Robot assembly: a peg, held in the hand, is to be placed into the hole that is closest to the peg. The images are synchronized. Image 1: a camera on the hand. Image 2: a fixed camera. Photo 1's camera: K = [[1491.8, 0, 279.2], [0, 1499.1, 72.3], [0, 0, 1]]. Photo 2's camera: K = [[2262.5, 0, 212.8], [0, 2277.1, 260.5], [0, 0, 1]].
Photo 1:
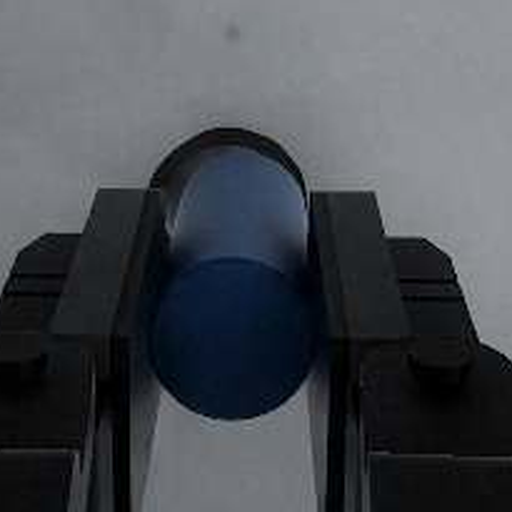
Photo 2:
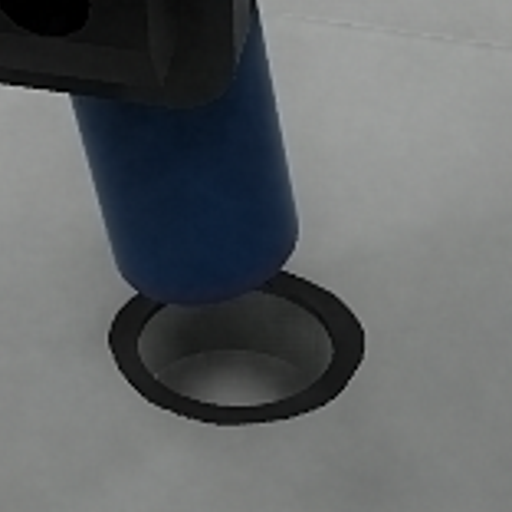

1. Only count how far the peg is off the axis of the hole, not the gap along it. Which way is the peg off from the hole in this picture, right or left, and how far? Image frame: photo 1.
Right, 2 mm
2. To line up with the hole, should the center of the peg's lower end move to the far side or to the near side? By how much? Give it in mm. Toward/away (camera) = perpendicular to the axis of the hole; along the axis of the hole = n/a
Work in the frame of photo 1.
3 mm to the far side
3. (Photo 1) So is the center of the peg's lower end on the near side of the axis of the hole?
yes
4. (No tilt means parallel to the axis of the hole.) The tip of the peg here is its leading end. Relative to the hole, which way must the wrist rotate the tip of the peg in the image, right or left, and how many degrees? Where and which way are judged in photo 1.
Left, 6.5 degrees
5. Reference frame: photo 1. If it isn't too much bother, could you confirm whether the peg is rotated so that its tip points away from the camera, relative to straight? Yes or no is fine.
Yes
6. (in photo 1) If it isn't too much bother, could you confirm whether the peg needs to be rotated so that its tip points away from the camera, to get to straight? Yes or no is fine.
No
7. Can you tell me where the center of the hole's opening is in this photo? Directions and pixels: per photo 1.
[226, 206]
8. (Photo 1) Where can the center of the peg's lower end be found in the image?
[242, 213]
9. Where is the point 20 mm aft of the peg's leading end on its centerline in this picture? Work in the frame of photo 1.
[238, 255]
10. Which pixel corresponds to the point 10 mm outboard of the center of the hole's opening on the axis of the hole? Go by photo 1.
[237, 235]
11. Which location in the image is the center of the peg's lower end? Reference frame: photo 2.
[206, 240]
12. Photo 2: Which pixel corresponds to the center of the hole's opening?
[235, 341]
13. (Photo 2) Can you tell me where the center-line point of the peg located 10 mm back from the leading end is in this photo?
[186, 154]
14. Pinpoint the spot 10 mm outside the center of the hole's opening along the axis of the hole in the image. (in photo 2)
[238, 248]
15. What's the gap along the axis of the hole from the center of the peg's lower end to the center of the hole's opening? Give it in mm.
10 mm
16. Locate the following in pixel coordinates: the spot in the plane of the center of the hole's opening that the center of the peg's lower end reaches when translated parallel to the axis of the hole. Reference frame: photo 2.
[204, 331]
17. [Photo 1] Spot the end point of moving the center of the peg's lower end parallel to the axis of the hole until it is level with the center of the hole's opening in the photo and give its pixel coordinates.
[231, 185]
